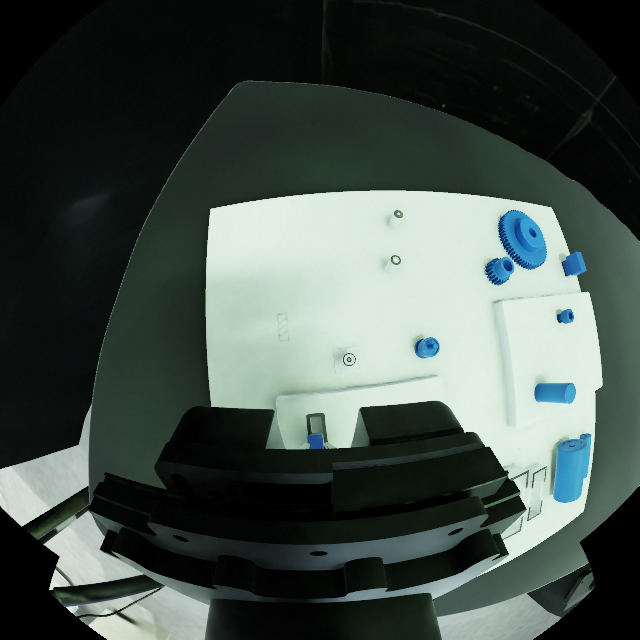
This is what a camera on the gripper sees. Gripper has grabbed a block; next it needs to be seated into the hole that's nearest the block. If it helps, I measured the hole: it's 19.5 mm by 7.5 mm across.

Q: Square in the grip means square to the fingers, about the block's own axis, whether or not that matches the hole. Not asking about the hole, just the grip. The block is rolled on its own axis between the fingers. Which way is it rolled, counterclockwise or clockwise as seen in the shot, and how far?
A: Counterclockwise, 7.3°
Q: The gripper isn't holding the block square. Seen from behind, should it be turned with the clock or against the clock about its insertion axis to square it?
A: It should be turned with the clock.
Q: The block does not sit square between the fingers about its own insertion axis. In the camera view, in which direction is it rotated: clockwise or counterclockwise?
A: Counterclockwise
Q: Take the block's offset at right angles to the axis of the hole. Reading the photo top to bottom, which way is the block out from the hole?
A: Toward the bottom
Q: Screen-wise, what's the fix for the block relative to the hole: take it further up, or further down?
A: Take it further up on the screen.
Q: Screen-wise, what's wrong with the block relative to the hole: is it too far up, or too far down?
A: It's too far down on the screen.
